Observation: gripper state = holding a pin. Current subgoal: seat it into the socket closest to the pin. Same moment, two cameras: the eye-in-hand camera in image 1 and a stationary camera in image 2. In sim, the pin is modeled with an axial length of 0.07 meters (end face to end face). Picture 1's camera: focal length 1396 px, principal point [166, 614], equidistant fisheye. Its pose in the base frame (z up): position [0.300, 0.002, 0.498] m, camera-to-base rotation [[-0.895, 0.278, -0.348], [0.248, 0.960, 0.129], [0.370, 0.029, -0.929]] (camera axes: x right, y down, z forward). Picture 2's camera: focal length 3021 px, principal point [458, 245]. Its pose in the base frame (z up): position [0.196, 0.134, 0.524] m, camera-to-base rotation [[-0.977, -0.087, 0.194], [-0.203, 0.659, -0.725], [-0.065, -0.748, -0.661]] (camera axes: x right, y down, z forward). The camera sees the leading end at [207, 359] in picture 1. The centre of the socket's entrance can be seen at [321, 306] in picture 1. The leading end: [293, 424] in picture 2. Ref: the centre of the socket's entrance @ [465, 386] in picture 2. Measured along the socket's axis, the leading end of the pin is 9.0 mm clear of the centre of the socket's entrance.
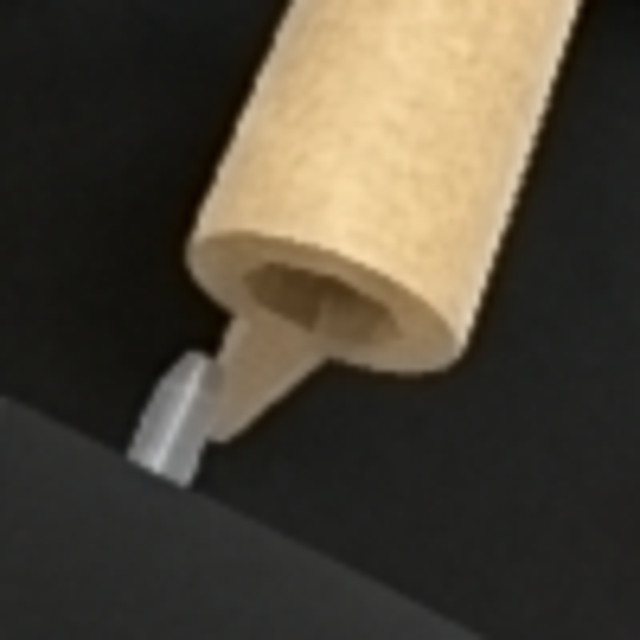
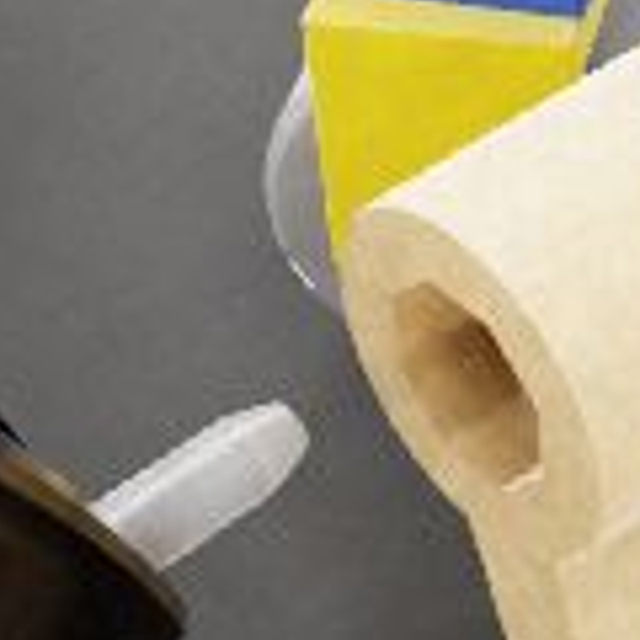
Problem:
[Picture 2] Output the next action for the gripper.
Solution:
Tilt the pin's tail end 2 degrees toward the top of the picture and 5 degrees nearer to the camera, pivoting on its leading end. Move the pin 3.9 mm toward the bottom of the picture and 7.1 mm nearer to the camera. Then slide it straight in.
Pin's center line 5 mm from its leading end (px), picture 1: [184, 407]
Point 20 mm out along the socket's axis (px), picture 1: [247, 499]
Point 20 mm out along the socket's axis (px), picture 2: [224, 538]
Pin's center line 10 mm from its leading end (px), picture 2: [173, 506]
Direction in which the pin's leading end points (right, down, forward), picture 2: [0.77, -0.52, 0.37]
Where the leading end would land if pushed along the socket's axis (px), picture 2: [397, 360]
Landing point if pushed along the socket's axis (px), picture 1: [241, 274]
